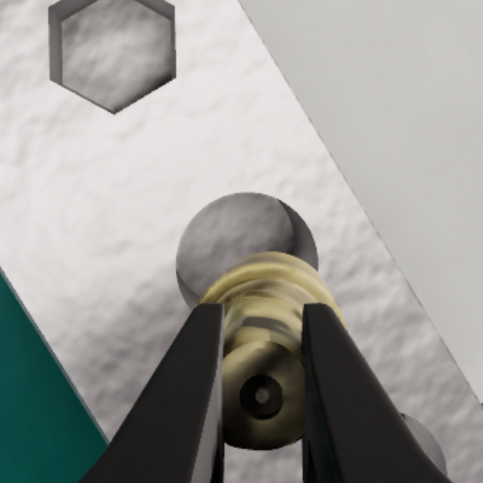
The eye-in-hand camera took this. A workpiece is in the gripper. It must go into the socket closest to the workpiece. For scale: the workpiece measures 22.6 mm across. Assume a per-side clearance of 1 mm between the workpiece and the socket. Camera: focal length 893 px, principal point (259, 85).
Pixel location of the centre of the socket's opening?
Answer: (247, 264)
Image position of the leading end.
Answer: (272, 315)
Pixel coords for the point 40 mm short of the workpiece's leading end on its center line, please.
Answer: (259, 396)
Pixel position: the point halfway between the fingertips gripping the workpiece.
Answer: (263, 342)
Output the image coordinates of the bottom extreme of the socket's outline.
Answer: (247, 338)
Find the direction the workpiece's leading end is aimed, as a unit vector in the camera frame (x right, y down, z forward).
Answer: [0.05, 0.03, 1.00]
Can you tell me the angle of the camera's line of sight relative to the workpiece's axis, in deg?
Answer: 13.0°
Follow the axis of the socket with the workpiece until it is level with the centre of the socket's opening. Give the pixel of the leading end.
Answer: (263, 300)
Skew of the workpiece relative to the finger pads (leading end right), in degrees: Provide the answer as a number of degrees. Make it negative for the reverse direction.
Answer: 2.9
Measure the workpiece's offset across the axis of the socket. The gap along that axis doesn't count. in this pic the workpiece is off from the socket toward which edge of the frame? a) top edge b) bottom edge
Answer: b
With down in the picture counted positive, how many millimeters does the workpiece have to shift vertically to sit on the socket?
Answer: -6.1 mm
